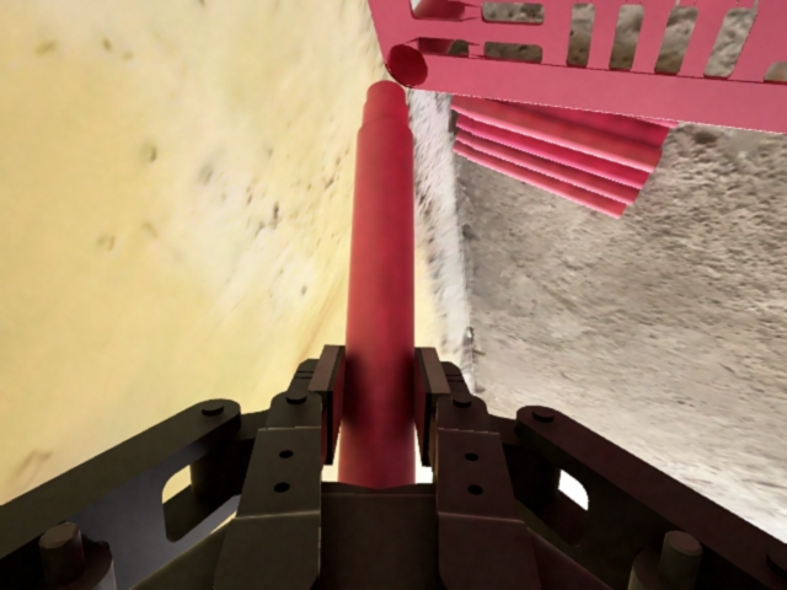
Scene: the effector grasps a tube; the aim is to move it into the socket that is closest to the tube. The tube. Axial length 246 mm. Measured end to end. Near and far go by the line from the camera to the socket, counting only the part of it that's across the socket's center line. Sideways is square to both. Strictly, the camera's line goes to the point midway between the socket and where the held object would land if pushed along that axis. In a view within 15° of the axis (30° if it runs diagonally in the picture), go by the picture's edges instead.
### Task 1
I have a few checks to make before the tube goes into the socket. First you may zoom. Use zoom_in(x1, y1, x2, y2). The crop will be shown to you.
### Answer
zoom_in(230, 10, 440, 220)
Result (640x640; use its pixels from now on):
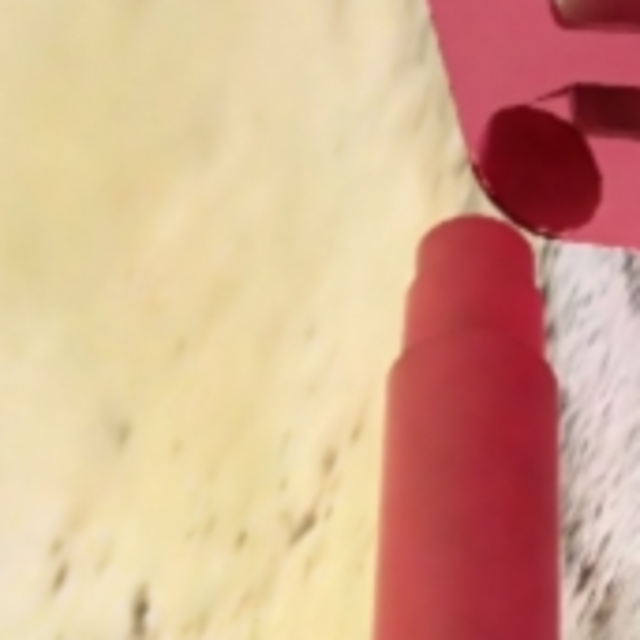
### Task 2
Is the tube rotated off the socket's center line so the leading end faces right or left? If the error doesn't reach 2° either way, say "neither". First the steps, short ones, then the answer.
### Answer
Leading end at (475, 263)
50 mm back along its center line: (468, 542)
If it were straight, that would be at (310, 506)
The difference has a component of 149.1 px right
At about 7.54 px/mm, that's 149.1 / 7.54 = 19.8 mm
Its rear end leans asin(19.8 / 50) = 23° that way, so its leading end points left
=> left
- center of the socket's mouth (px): (539, 170)
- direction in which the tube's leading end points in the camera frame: [0.01, -0.92, 0.39]
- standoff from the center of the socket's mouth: 21.2 mm
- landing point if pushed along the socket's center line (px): (537, 173)
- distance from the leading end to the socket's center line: 0.7 mm
